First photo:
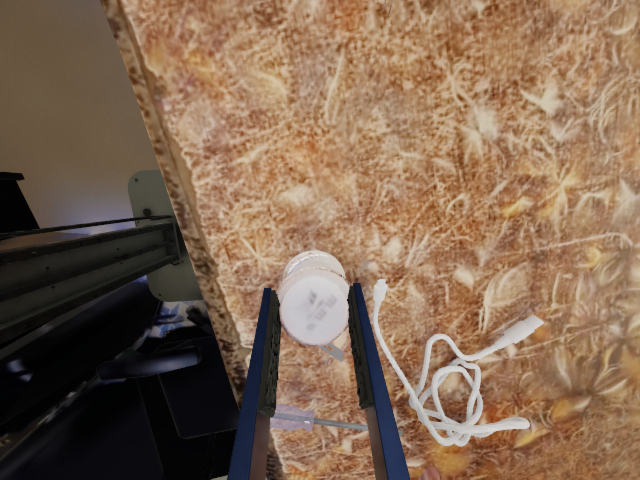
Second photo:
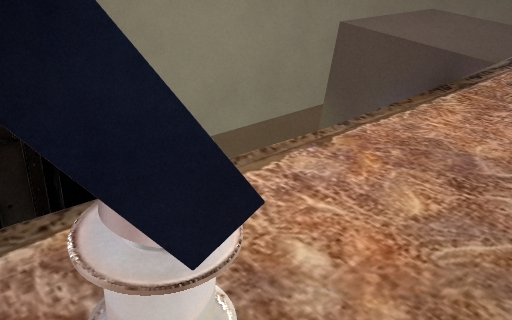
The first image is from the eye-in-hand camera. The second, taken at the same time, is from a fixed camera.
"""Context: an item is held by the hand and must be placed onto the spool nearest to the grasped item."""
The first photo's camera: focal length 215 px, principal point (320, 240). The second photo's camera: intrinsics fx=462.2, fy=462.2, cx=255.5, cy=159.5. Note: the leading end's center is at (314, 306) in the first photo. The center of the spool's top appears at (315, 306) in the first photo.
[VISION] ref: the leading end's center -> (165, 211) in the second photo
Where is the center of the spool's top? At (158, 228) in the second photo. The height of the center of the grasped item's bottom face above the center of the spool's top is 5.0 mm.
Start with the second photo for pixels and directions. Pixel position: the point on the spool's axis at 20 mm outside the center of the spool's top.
(155, 172)
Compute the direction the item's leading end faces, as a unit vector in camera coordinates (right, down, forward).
[-0.20, 0.91, 0.37]
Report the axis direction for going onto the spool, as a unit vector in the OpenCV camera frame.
[-0.06, 0.88, 0.48]
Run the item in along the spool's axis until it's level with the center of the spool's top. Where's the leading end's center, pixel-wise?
(165, 224)
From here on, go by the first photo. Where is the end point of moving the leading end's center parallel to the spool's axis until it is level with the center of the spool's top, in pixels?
(314, 302)
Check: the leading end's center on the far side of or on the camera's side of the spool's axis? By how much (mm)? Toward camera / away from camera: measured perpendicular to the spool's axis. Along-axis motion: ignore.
2.5 mm to the camera's side
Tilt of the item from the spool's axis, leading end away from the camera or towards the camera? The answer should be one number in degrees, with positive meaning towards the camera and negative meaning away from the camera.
-10.3
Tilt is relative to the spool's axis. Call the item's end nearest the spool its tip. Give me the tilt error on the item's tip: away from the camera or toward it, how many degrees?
Away from the camera, 10.3°
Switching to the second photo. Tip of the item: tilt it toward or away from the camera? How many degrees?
Away, 4.5°
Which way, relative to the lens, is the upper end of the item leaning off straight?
Away from the lens
